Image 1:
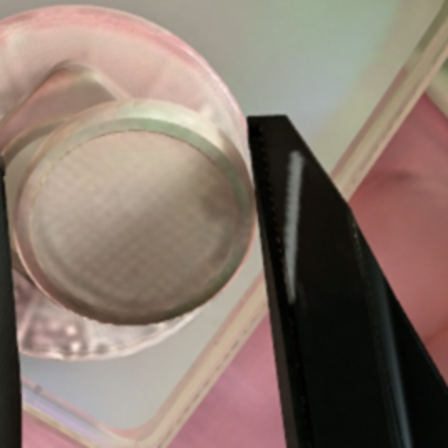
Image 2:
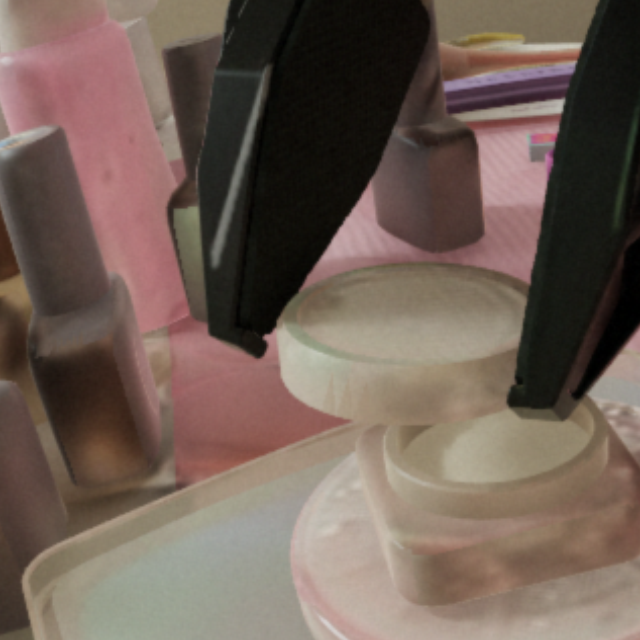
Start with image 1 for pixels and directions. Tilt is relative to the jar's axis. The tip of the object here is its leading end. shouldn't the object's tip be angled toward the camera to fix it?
no

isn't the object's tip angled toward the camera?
yes

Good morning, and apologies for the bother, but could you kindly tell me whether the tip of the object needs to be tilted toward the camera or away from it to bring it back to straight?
Away

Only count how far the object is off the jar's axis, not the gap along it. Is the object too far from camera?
No

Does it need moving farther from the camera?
Yes.

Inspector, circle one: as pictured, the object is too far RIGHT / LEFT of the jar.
Right

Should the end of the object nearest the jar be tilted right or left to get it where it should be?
left

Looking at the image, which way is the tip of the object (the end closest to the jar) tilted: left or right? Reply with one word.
right
